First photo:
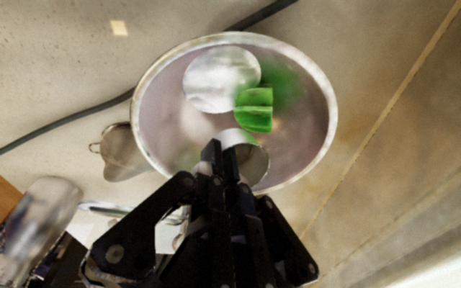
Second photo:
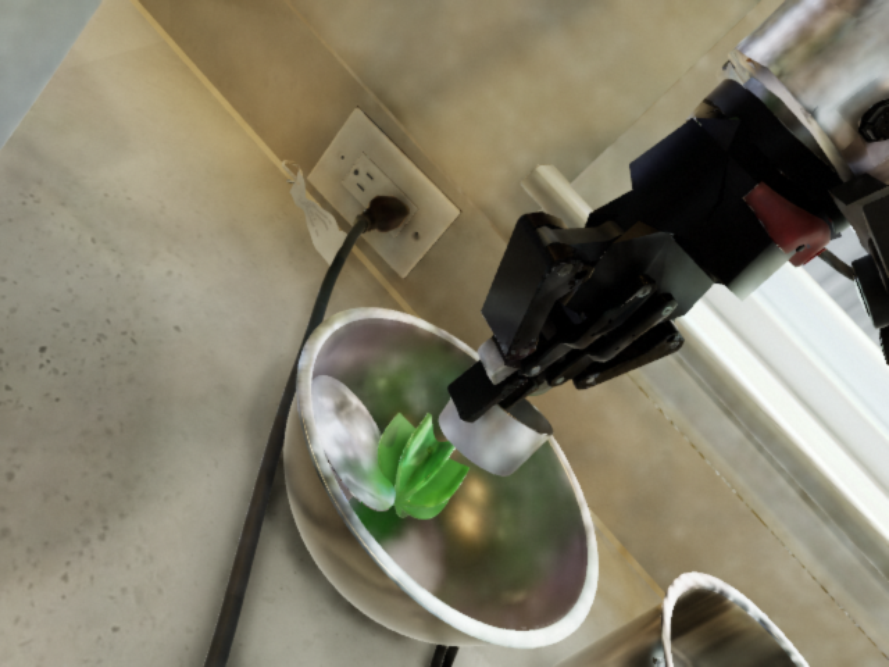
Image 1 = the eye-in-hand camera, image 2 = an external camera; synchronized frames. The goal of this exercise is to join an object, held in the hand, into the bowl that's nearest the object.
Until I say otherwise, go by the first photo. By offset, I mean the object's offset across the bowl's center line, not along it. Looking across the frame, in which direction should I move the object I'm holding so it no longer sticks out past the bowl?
To the right.
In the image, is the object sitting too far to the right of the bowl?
No
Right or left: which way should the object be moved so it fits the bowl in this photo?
right
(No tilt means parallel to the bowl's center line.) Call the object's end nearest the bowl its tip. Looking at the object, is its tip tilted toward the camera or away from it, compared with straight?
away
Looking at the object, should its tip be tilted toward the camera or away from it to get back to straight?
toward
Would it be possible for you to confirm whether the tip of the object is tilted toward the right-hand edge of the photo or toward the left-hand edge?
It is tilted toward the left-hand edge.
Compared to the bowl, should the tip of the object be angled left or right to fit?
Right.
